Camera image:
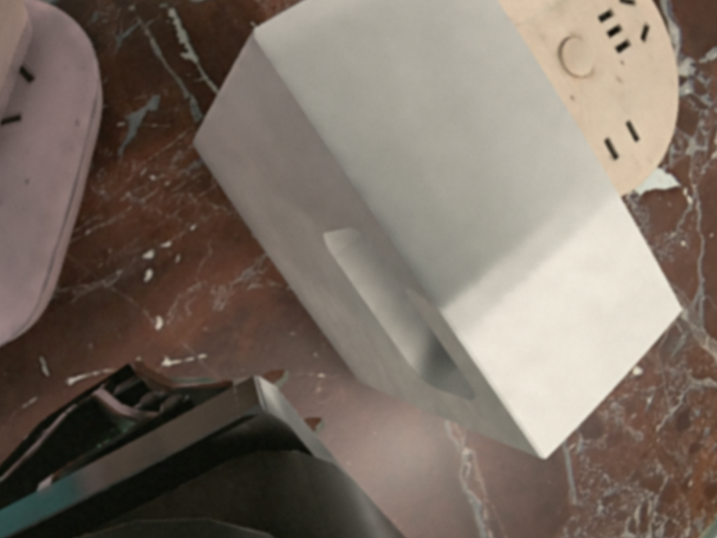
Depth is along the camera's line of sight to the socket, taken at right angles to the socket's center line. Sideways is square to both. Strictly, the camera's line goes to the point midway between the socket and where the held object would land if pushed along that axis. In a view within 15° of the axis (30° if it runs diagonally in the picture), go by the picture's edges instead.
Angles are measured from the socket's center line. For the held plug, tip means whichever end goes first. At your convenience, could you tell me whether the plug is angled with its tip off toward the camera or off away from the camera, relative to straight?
Away

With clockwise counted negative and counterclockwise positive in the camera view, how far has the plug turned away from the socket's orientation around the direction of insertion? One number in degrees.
-10°

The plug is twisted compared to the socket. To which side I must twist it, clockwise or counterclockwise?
Counterclockwise

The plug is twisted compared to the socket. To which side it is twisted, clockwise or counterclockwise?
Clockwise

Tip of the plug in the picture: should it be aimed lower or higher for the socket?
lower

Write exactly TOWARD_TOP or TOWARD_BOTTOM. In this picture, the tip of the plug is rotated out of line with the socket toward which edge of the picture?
TOWARD_TOP

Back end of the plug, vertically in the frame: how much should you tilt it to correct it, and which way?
11°, up

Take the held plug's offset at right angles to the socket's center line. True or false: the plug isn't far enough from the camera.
True

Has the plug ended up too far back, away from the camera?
No
